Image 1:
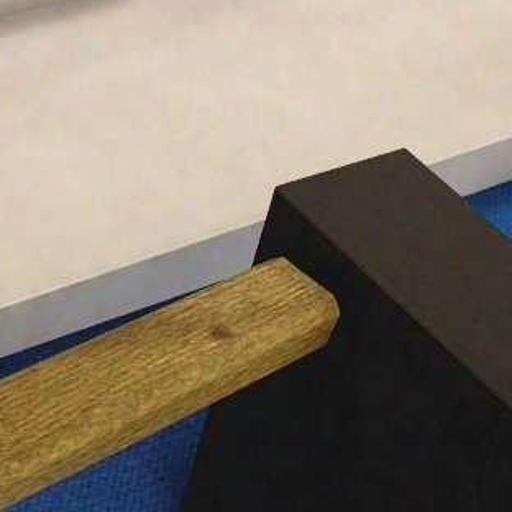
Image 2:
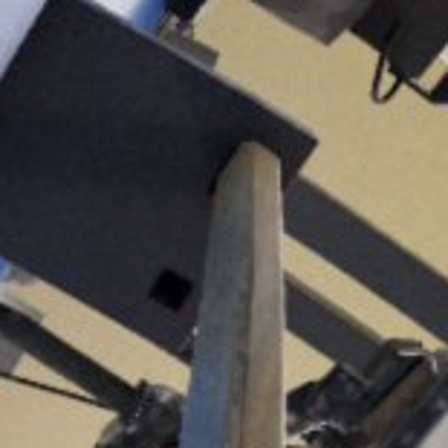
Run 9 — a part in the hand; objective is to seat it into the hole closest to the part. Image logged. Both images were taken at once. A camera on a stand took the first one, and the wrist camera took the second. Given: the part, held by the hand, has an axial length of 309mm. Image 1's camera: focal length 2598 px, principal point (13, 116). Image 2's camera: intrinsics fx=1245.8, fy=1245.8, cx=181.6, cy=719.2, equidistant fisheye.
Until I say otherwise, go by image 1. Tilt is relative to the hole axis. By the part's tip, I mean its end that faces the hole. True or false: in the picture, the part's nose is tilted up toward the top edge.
True

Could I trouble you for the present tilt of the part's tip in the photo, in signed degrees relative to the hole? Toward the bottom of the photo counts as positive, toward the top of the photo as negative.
-5°

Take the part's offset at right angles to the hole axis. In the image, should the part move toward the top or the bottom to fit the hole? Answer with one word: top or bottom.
bottom

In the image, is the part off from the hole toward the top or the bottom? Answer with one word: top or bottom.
top

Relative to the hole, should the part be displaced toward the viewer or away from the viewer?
Toward the viewer

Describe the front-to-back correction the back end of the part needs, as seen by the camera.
Leaning away from the camera
